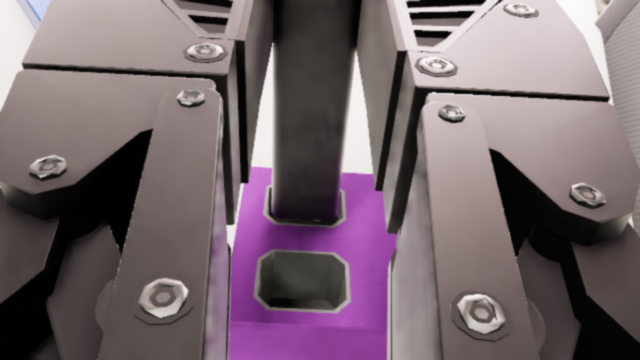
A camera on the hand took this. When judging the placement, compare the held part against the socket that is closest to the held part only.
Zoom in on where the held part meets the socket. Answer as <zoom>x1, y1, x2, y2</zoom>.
<zoom>130, 0, 440, 310</zoom>
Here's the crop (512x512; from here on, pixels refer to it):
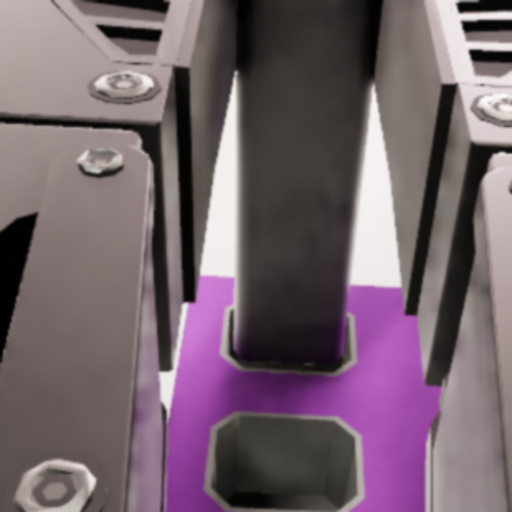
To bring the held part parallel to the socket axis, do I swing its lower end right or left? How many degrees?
1.0 degrees left
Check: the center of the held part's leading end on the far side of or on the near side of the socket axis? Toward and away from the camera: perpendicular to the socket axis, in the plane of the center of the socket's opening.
near side
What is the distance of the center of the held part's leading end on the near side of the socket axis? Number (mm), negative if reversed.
+4.7
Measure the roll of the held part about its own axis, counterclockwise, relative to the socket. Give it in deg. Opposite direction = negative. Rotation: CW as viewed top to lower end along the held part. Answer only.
-0.1
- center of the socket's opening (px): (289, 334)
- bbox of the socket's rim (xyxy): [226, 300, 351, 372]
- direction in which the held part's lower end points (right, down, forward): [-0.06, 0.78, 0.63]
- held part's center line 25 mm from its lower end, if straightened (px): (297, 237)
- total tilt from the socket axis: 1.0 degrees
